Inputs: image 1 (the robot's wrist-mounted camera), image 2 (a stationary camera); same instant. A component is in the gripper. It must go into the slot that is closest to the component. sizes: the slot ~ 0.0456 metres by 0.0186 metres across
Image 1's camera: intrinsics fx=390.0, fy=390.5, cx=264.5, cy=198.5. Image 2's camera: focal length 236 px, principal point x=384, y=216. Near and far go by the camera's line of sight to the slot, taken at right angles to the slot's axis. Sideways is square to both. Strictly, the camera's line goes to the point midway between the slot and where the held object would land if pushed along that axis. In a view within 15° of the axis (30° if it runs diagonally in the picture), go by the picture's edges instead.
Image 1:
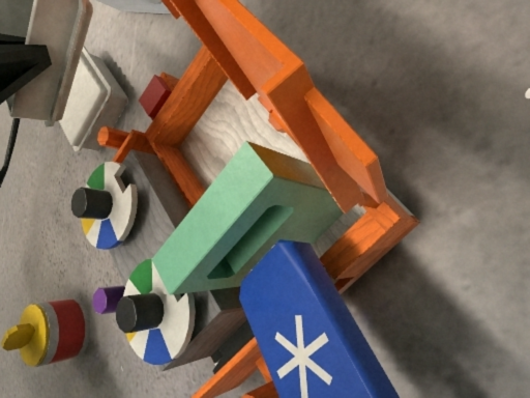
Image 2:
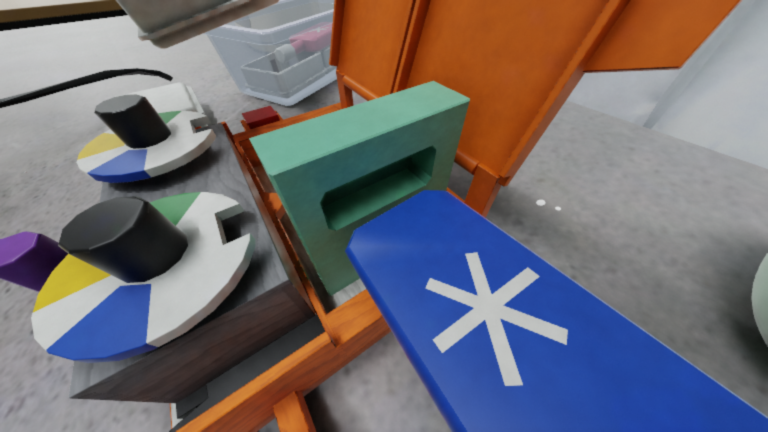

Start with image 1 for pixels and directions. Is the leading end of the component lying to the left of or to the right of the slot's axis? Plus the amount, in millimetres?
2.2 mm right
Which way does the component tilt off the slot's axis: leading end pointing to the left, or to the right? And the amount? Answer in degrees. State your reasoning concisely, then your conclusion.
Leading end at x=267, y=260
50 mm back along its center line: x=323, y=375
If it were straight, that would be at x=340, y=367
The difference has a component of 18.0 px to the left
At about 2.79 px/mm, that's 18.0 / 2.79 = 6.5 mm
Its tail end leans asin(6.5 / 50) = 7° that way, so its leading end points to the right
=> 7 degrees right
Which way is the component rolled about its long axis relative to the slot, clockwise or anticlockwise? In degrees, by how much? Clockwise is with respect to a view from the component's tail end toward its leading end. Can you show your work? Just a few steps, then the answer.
Across its leading end, its midline runs from x=247, y=281 to x=289, y=237
Matched to the slot, that would run from x=244, y=281 to x=292, y=238
So it's rolled about 7° anticlockwise
=> 7 degrees anticlockwise
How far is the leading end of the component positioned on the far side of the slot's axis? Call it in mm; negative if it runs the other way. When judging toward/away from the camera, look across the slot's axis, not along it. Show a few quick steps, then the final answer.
Image 1: leading end at x=267, y=260, slot at x=250, y=244
Image 2: leading end at x=392, y=218, slot at x=384, y=188
Let g be the gap along the axis, d the offset away from image 1's camera, and s the offset to the right in image 1
s ≈ 2.2 mm
In image 1 it looks 10.1 mm out along the axis: 0.91 g + 0.41 d = 10.1
In image 2 it looks -5.7 mm across the axis (right is positive): -0.87 d + 0.5 s = -5.7
Solving: g = 7.6 mm, d = 7.8 mm
=> 7.8
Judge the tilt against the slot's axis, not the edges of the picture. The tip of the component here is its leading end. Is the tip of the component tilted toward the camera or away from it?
away
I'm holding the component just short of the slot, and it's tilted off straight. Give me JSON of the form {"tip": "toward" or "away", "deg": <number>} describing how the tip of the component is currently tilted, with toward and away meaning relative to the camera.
{"tip": "away", "deg": 6}
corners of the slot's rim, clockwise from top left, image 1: x=271, y=204, x=296, y=208, x=232, y=277, x=203, y=279
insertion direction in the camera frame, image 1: [-0.53, -0.71, 0.47]
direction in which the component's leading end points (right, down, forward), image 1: [-0.39, -0.72, 0.57]
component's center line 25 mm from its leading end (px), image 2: x=438, y=267
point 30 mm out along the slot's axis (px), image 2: x=444, y=248
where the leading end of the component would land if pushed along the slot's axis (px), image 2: x=380, y=205
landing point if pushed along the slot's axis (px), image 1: x=258, y=247
